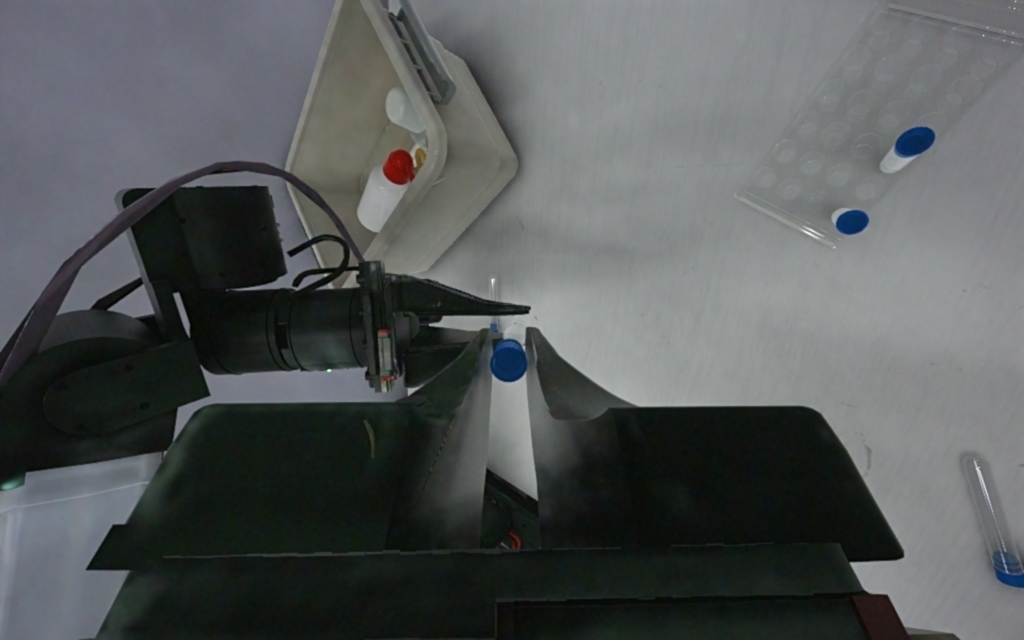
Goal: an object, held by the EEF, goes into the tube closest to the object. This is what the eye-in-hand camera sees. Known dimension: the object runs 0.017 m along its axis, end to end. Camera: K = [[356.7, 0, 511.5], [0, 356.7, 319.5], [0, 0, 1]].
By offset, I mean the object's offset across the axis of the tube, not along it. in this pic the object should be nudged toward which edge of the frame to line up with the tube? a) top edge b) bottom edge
a
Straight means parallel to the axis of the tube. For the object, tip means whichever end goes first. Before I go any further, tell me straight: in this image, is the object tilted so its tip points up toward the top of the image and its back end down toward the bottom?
Yes
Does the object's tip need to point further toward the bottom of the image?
Yes
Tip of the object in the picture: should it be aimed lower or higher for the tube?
lower
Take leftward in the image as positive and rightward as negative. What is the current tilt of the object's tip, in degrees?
4°
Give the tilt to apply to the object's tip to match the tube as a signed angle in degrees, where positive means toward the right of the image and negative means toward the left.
+4°
